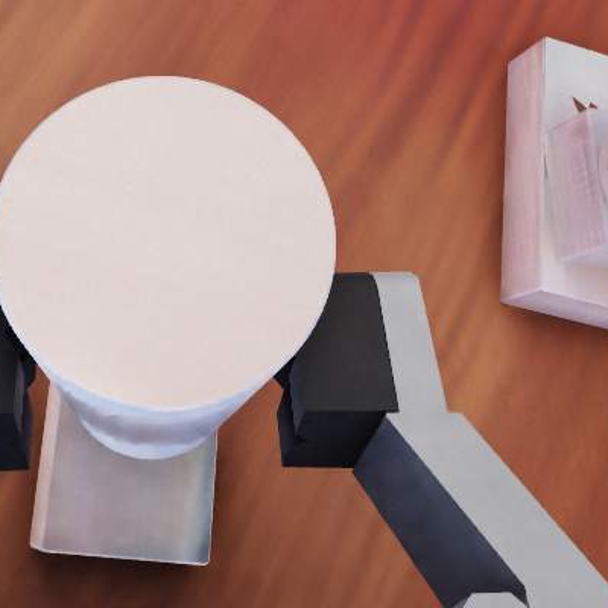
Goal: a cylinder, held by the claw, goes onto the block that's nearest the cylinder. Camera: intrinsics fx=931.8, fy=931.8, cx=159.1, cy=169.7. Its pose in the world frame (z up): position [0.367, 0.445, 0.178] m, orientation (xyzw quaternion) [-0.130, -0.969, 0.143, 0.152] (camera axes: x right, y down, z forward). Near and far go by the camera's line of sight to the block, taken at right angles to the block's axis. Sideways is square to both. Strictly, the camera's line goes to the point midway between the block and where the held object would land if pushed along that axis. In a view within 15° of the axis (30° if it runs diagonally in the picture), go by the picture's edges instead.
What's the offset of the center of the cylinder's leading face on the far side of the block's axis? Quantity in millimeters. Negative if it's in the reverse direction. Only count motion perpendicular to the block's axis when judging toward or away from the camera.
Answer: 1

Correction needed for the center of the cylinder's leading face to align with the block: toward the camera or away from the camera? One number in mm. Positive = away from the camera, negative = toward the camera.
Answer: -1

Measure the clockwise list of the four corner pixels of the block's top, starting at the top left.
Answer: (82, 200), (232, 225), (210, 567), (39, 552)

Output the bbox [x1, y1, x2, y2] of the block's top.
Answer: [39, 200, 232, 567]

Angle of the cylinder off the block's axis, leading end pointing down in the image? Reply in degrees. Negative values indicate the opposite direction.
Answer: 6

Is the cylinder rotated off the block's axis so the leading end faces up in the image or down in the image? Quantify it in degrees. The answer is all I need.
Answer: 6 degrees down

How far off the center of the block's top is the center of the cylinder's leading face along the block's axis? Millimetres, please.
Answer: 4 mm

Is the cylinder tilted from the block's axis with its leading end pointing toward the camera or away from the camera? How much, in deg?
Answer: 12 degrees away

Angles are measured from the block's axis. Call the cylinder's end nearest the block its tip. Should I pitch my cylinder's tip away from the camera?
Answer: No.

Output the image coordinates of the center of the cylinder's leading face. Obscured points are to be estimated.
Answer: (151, 370)

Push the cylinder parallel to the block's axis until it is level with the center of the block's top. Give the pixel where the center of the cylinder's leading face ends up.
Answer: (146, 372)

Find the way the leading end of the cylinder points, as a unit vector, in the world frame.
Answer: [-0.23, 0.08, -0.97]

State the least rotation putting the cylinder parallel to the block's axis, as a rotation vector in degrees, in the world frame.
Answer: [-5, -13, 0]

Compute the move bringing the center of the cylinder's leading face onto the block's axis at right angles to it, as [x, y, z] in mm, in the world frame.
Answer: [0.6, 0.3, 0.0]

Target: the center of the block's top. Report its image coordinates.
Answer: (143, 375)
